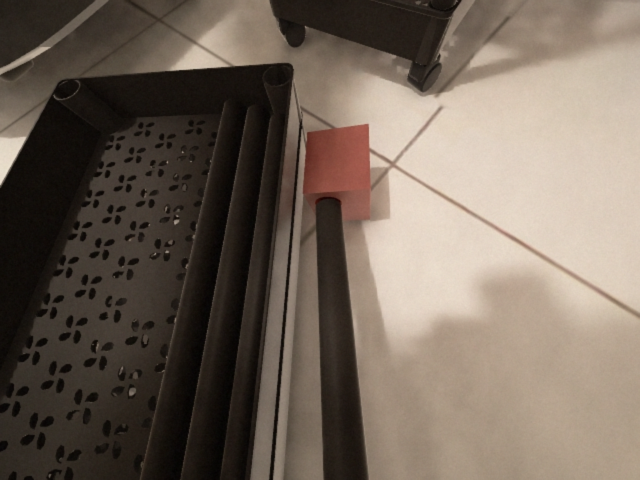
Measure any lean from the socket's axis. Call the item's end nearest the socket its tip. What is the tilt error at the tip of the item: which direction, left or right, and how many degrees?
Left, 5°
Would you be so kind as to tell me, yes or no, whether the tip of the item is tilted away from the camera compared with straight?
Yes
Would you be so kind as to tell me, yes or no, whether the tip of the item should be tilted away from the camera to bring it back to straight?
No
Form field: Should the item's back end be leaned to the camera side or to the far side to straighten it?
The back end should be leaned 12° to the far side.
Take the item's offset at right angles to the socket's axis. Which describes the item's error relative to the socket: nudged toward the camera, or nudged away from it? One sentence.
It's nudged toward the camera.
